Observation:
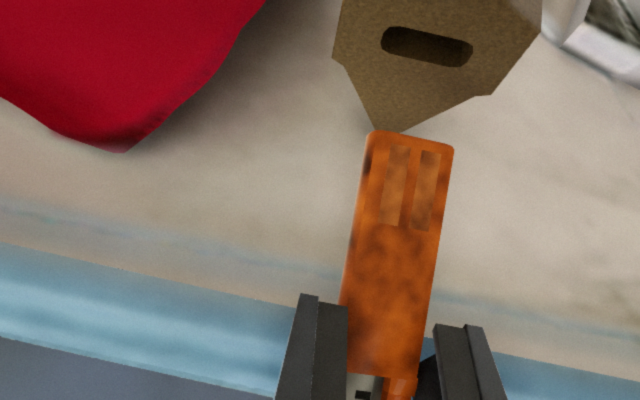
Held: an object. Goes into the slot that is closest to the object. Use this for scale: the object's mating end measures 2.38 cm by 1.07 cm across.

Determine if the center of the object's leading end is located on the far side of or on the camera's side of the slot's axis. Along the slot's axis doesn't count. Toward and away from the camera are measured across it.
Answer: far side
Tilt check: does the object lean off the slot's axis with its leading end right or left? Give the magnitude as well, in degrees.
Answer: 1 degree right
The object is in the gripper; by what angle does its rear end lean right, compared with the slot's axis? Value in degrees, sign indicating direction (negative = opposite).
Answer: -1
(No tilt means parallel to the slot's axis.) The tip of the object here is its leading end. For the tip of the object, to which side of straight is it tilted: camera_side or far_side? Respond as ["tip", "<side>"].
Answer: ["tip", "camera_side"]
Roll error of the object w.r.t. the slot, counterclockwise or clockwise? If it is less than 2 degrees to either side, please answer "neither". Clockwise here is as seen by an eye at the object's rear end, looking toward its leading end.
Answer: clockwise
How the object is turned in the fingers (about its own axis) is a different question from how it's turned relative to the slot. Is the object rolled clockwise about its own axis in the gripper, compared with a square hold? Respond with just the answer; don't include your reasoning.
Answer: yes
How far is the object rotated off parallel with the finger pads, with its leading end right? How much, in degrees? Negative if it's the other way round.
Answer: -1
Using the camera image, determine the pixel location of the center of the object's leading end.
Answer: (411, 139)
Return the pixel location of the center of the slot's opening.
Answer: (426, 47)
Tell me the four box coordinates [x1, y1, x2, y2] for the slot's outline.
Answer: [380, 26, 472, 67]
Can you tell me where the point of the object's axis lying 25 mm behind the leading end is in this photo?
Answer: (395, 230)
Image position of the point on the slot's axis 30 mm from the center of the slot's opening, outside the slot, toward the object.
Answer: (411, 144)
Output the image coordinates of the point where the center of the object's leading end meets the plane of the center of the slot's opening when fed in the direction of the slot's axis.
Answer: (421, 67)
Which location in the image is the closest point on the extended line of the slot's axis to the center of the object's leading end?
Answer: (415, 123)
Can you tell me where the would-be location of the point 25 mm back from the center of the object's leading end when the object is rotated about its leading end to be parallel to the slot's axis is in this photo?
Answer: (398, 226)
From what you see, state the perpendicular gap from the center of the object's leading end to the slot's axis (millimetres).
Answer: 9
